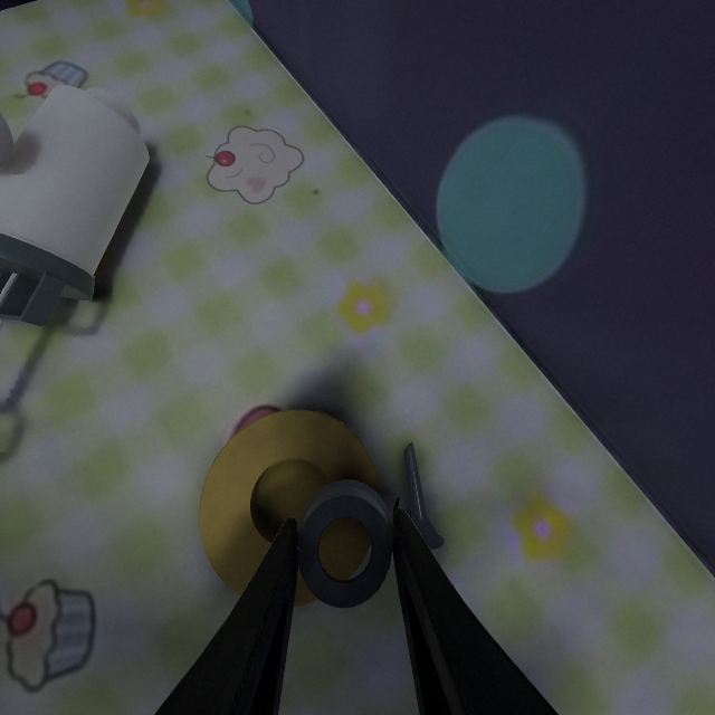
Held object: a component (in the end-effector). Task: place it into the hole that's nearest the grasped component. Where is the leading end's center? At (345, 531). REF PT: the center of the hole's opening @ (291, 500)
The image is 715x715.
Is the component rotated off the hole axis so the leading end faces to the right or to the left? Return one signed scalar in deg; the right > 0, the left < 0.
2

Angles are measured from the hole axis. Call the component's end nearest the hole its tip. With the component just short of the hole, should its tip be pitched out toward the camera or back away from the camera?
Out toward the camera

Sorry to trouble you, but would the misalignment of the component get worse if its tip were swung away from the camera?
Yes
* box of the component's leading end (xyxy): [297, 479, 392, 590]
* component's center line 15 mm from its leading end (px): (345, 548)
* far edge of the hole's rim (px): (278, 545)
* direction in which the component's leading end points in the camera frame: [-0.04, 0.32, 0.95]
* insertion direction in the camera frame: [-0.06, 0.22, 0.97]
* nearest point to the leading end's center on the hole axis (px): (280, 519)
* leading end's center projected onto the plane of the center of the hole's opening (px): (345, 510)
